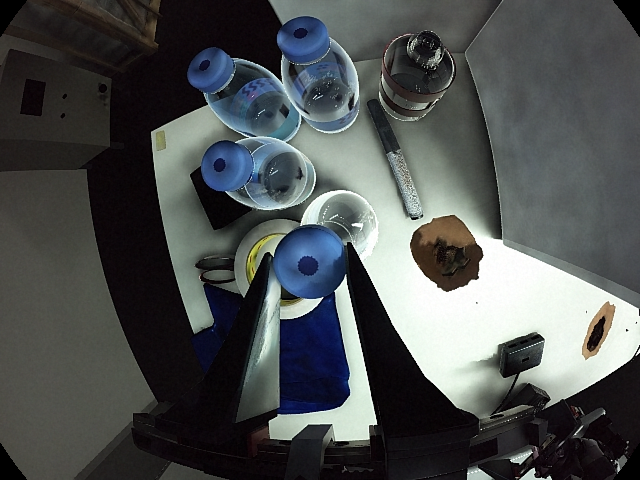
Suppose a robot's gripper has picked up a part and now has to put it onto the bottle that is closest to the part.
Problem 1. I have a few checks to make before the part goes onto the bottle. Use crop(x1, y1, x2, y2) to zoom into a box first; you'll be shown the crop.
crop(270, 190, 390, 310)
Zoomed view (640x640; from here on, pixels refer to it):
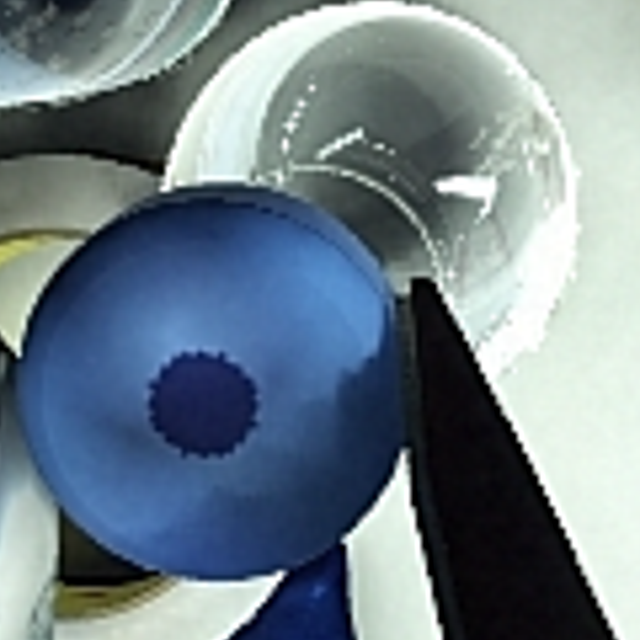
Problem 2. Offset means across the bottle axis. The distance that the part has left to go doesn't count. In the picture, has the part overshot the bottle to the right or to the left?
It has overshot to the left.
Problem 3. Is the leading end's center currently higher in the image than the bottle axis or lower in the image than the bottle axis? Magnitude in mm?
lower, 0.4 mm
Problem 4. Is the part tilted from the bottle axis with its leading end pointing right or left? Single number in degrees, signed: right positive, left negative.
-4
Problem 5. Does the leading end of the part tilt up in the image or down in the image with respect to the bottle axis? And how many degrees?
up, 2°
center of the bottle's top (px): (324, 279)
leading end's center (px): (226, 363)
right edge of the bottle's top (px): (469, 283)
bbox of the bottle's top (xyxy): [185, 138, 465, 415]
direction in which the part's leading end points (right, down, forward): [0.10, -0.20, 0.97]
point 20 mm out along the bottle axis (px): (299, 315)
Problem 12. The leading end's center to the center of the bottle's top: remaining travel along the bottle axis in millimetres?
Can't tell exactly from nearly end-on: probably 36 to 52 mm. A look from the side would help.
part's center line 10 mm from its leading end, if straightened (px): (202, 392)
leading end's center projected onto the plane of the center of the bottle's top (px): (290, 282)
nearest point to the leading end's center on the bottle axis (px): (270, 360)
